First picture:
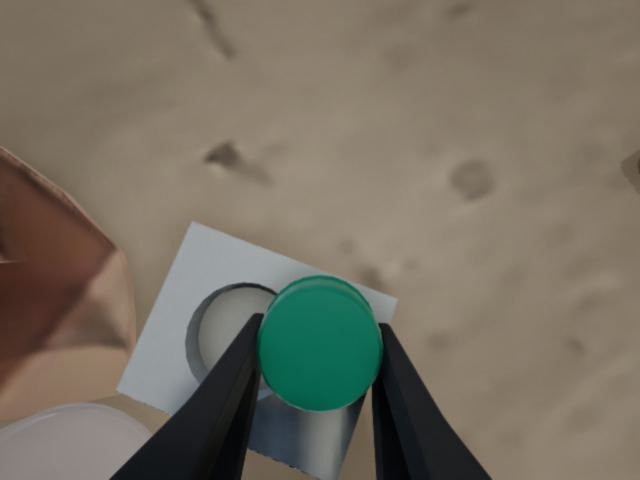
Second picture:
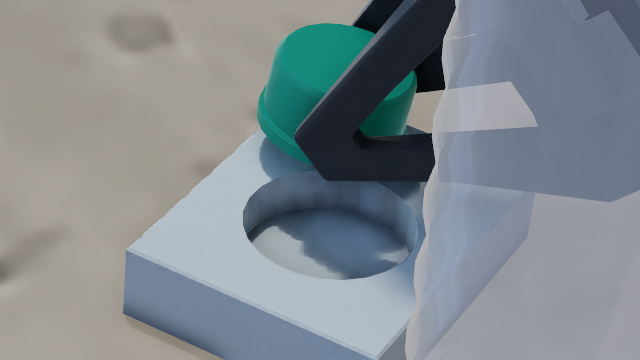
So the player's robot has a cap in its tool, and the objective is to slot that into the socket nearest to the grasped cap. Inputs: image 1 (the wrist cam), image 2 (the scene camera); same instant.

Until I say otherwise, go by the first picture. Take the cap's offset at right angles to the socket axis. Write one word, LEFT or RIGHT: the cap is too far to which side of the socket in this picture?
RIGHT
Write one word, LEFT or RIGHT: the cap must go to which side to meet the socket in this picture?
LEFT
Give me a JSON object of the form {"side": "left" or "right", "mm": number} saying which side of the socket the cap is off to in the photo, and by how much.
{"side": "right", "mm": 27.8}
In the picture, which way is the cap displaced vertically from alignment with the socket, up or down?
Up
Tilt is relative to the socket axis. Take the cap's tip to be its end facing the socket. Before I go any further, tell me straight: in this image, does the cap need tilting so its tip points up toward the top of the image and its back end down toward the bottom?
No
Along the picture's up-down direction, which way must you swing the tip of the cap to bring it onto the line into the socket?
Downward
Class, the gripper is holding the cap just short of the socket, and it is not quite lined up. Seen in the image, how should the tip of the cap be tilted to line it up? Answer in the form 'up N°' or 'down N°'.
down 7°
